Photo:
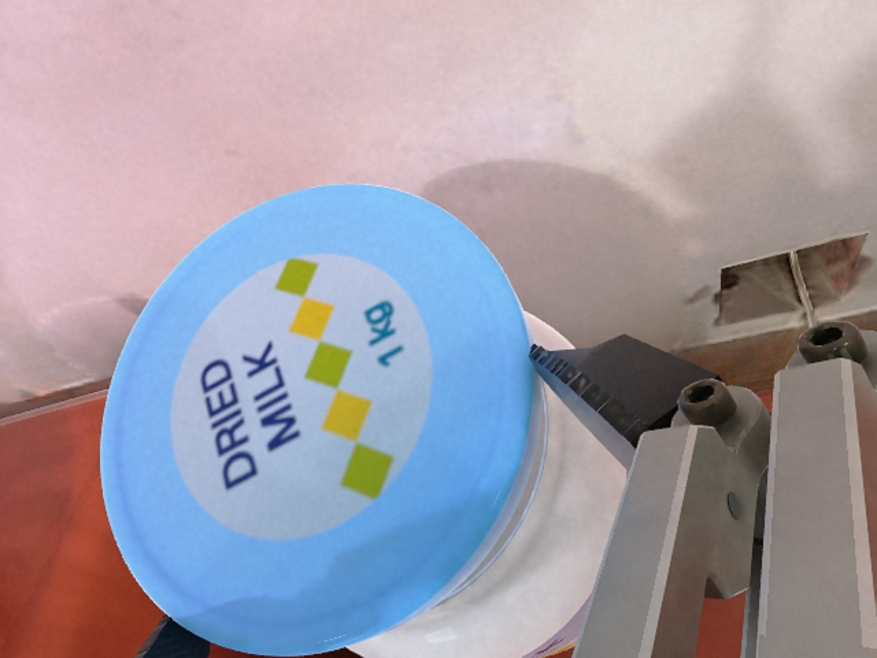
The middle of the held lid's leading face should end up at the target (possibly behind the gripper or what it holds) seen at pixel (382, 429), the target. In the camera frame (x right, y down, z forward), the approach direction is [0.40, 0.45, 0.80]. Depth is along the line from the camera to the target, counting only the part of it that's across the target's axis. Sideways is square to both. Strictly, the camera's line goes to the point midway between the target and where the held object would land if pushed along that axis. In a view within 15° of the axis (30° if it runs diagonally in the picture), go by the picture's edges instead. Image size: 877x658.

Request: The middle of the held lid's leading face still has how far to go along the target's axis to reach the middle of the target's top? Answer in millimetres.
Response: 32 mm
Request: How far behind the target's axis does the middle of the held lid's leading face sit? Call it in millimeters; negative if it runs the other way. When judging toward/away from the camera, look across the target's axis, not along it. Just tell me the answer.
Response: 0
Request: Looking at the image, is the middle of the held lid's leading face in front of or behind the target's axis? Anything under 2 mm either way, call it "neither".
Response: neither
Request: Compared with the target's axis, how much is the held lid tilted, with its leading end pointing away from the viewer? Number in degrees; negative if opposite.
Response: 11
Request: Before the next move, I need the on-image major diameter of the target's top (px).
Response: 357
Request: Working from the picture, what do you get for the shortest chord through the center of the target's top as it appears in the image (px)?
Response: 290
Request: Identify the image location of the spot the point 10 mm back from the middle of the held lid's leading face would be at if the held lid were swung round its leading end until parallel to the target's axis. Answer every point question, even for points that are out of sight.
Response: (301, 384)
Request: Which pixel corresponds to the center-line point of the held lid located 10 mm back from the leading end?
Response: (305, 388)
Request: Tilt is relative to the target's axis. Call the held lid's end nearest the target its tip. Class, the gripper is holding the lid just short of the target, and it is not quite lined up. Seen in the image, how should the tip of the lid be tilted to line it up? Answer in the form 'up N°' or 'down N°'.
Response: down 3°
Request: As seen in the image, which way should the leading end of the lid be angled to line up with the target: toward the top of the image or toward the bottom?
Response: bottom
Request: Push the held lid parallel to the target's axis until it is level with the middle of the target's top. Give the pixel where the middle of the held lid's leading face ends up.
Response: (380, 430)
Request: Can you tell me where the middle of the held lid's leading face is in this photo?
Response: (324, 397)
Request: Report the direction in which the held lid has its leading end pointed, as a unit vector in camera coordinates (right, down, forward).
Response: [0.28, 0.34, 0.90]
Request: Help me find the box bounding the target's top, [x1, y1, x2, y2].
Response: [244, 284, 551, 625]
